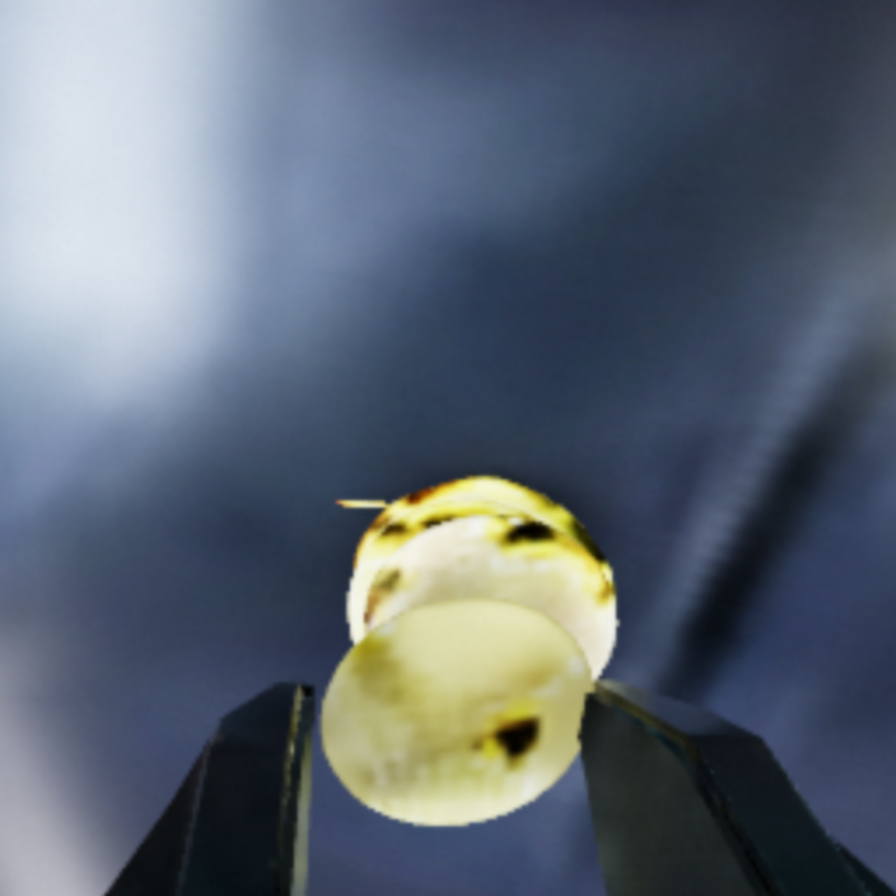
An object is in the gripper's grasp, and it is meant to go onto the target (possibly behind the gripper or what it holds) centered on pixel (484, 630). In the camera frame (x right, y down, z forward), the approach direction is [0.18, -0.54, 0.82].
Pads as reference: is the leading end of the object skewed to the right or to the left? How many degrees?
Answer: Can't tell exactly from this view: somewhere between 29 degrees left and 1 degree right. A closer look or another angle would help.
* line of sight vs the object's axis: 38 degrees
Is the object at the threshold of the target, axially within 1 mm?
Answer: no
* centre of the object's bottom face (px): [455, 708]
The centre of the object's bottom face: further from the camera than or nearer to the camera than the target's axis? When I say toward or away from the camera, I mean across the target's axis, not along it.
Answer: further
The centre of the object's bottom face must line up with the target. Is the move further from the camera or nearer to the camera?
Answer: nearer
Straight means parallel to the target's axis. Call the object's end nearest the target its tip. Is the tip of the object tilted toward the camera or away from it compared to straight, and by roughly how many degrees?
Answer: Away from the camera, 2°
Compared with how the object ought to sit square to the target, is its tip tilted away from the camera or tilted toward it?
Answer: Away from the camera
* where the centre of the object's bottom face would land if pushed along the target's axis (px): [466, 638]
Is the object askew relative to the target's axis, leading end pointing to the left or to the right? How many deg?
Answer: left, 17 degrees
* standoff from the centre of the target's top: 15.7 mm
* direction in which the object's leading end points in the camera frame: [-0.12, -0.52, 0.85]
